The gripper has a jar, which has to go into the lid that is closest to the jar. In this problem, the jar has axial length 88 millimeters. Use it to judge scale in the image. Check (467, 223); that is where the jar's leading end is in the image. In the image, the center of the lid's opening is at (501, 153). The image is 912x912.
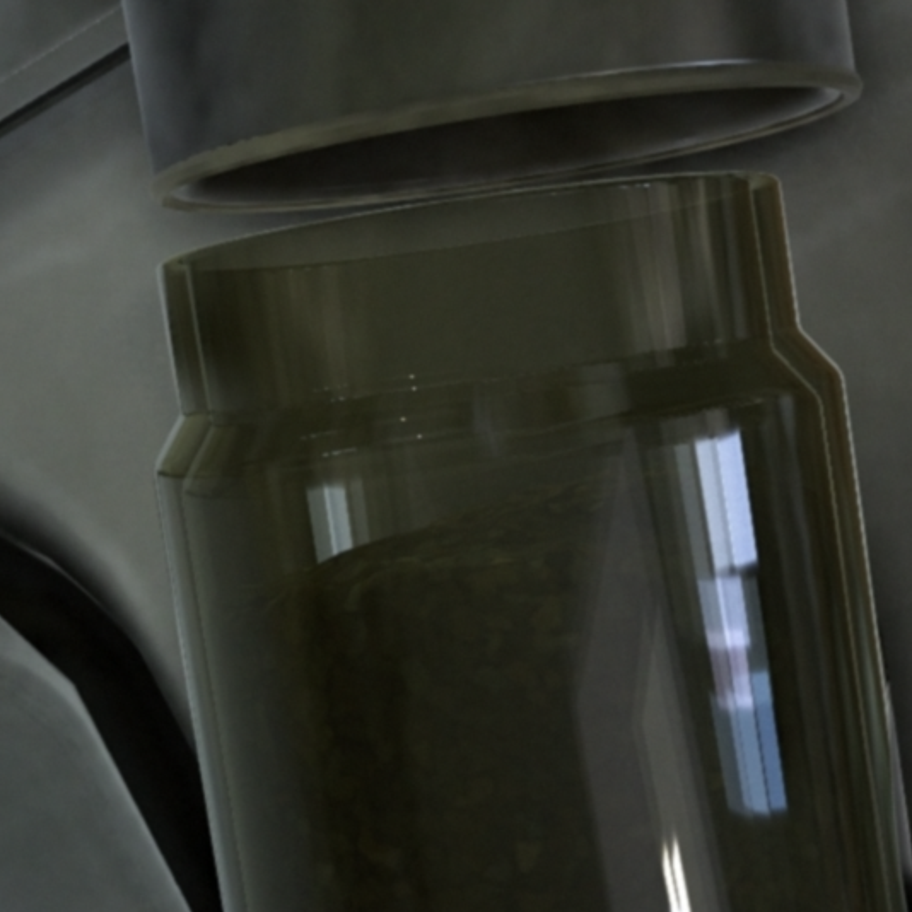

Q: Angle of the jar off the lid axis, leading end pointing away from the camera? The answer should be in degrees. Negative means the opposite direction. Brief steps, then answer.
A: Leading end at (467, 223)
30 mm back along its center line: (533, 672)
If it were straight, that would be at (535, 670)
The difference has a component of 1.6 px toward the camera
At about 3.49 px/mm, that's 1.6 / 3.49 = 0.5 mm
Its tail end leans asin(0.5 / 30) = 1° that way, so its leading end points away from the camera
So: 1
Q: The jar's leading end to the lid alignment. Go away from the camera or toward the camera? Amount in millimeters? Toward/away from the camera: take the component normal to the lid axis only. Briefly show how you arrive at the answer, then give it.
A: Leading end at (467, 223), lid at (501, 153)
Gap along the axis ≈ 4.1 mm
Pushed straight in, it lands at (457, 160)
Its miss has a component of 0.1 px away from the camera
Scale that way ≈ 1.63 px/mm
Offset = 0.1 / 1.63 = 0.1 mm
So: toward, 0.1 mm
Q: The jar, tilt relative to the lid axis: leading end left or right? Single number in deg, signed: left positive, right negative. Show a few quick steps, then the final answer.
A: Leading end at (467, 223)
30 mm back along its center line: (533, 672)
If it were straight, that would be at (535, 670)
The difference has a component of 2.0 px left
At about 15.01 px/mm, that's 2.0 / 15.01 = 0.1 mm
Its tail end leans asin(0.1 / 30) = 0° that way
So: 0
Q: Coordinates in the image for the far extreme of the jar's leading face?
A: (473, 242)
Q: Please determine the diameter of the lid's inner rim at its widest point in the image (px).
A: 645 px
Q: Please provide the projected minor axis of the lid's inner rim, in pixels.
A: 69 px
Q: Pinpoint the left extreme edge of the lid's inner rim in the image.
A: (188, 203)
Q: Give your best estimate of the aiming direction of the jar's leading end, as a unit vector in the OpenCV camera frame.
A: [-0.15, -0.99, -0.06]
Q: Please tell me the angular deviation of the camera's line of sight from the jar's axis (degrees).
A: 85 degrees
